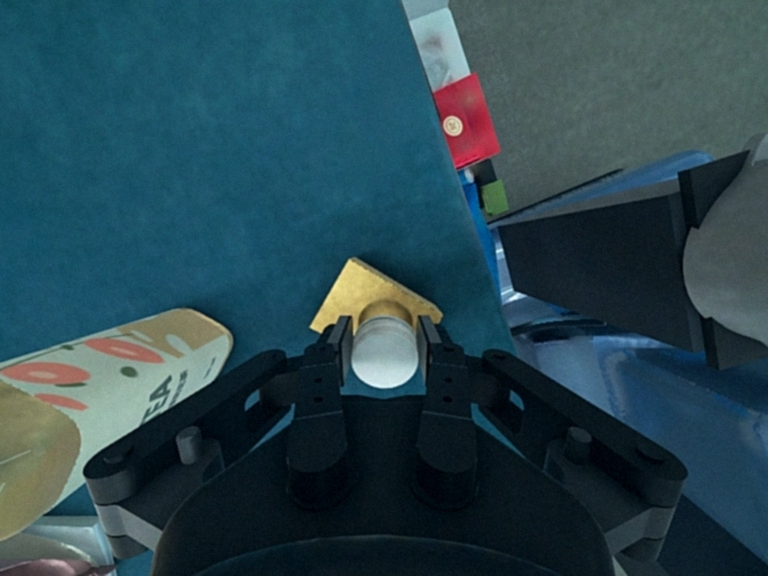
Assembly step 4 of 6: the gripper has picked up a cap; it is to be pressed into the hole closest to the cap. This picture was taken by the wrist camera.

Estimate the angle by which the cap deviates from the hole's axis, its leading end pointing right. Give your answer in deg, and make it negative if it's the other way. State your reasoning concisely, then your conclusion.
Leading end at [384, 342]
10 mm back along its center line: [384, 352]
If it were straight, that would be at [384, 349]
The difference has a component of 0.1 px right
At about 1.78 px/mm, that's 0.1 / 1.78 = 0.1 mm
Its rear end leans asin(0.1 / 10) = 1° that way, so its leading end points left
=> -1
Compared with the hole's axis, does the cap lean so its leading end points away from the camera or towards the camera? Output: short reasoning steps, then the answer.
If it were straight, the cap would be seen about 20° from end-on
It's seen about 32° from end-on
Its rear end leans 32 - 20 = 12° away from the camera, so its leading end points towards the camera
=> Towards
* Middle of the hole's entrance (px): [385, 326]
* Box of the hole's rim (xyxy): [356, 298, 413, 353]
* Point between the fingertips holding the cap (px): [384, 335]
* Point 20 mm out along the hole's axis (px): [384, 335]
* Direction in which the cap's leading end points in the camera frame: [0.00, -0.36, 0.93]
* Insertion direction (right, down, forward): [0.01, -0.15, 0.99]
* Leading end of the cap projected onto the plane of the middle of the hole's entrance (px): [385, 325]
